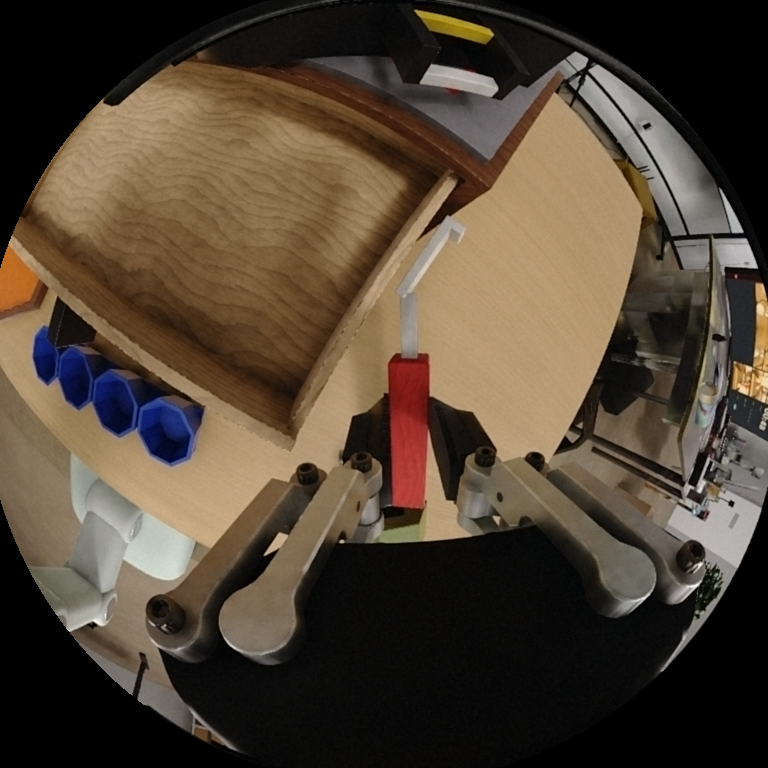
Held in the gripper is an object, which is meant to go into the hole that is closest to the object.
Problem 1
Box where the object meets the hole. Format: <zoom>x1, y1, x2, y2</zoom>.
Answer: <zoom>320, 400, 520, 600</zoom>
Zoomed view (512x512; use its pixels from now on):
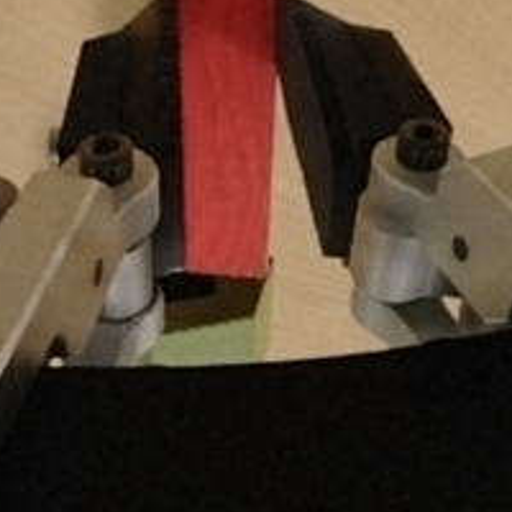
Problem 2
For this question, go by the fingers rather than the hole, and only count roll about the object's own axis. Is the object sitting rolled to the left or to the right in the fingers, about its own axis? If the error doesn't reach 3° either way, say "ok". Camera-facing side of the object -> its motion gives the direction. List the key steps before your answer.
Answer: Across its leading end, its midline runs from x=189, y=249 to x=269, y=254
Square in the fingers, that would run from x=188, y=253 to x=268, y=249
So it's rolled about 10° to the left
Answer: left
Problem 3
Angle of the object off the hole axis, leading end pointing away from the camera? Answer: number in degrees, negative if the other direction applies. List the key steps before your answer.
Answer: Leading end at x=229, y=252
50 mm back along its center line: x=231, y=54
If it were straight, that would be at x=227, y=44
The difference has a component of 9.0 px nearer to the camera
At about 1.8 px/mm, that's 9.0 / 1.8 = 5.0 mm
Its back end leans asin(5.0 / 50) = 6° that way, so its leading end points further from the camera
Answer: 6
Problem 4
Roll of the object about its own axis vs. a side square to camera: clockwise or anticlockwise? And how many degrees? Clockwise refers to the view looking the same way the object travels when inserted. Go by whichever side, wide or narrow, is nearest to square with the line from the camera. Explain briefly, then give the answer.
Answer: Across its leading end, its midline runs from x=189, y=249 to x=269, y=254
Square to the camera, that would run from x=188, y=251 to x=269, y=252
So it's rolled about 5° clockwise
Answer: 5° clockwise
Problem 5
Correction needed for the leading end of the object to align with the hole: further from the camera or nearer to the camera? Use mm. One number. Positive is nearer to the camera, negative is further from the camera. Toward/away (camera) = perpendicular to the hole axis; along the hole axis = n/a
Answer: -7.5
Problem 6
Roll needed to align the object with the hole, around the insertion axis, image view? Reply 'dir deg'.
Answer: ccw 22
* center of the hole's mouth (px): x=182, y=273
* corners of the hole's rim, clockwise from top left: x=134, y=256, x=211, y=244, x=234, y=290, x=149, y=305
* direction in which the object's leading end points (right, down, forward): [0.04, 0.95, 0.32]
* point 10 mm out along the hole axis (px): x=181, y=240
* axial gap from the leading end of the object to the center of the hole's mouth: 11.9 mm
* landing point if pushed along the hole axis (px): x=228, y=291
